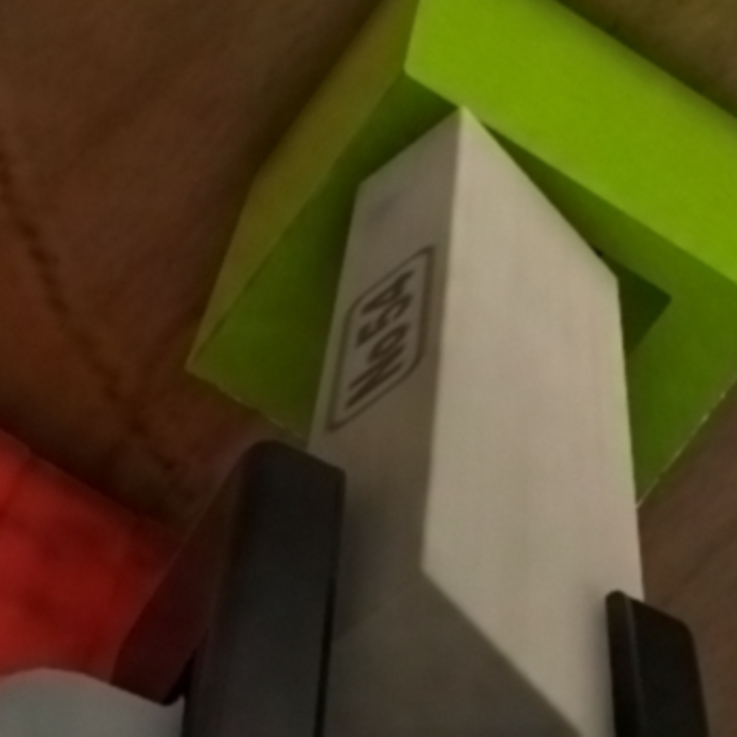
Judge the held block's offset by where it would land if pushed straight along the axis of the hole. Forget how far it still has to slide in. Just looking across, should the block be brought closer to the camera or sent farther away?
farther away
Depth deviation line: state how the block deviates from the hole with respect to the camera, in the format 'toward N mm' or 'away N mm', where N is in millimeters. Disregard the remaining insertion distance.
toward 6.1 mm
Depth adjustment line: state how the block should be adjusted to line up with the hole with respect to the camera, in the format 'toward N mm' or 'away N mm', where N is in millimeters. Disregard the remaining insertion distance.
away 6.1 mm
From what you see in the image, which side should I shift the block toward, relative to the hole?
The right
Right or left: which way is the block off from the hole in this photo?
It's off to the left.
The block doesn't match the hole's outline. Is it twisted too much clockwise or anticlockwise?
clockwise
